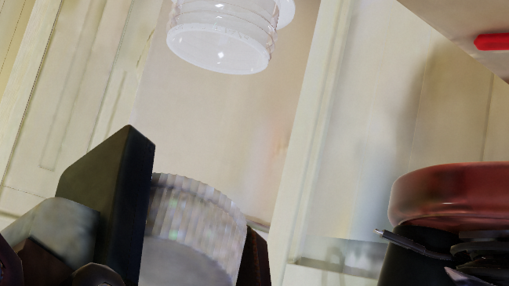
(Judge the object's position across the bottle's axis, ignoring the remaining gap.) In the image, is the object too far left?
No
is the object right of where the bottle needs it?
yes
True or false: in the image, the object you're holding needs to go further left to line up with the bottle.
True
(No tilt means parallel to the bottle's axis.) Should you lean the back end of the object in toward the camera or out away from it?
away
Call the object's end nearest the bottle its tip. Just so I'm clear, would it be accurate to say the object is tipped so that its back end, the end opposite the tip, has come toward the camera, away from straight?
Yes
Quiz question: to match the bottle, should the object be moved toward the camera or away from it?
Away from it
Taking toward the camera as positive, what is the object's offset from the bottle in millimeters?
3.4 mm
